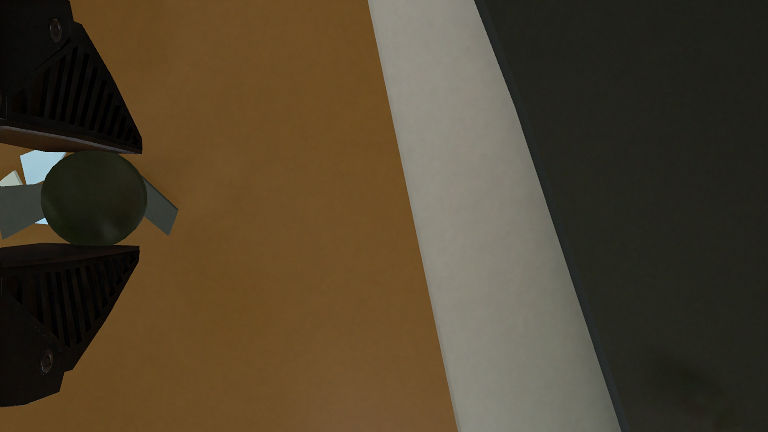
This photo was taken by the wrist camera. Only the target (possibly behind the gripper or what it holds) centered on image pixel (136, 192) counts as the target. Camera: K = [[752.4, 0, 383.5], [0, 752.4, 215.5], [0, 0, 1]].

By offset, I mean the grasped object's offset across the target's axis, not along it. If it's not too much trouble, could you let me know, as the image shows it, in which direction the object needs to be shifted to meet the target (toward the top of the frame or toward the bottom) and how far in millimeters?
Toward the bottom of the frame, 2 mm
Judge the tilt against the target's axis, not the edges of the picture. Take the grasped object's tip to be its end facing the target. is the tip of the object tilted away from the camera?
yes
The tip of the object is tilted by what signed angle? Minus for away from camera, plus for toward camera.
-9°
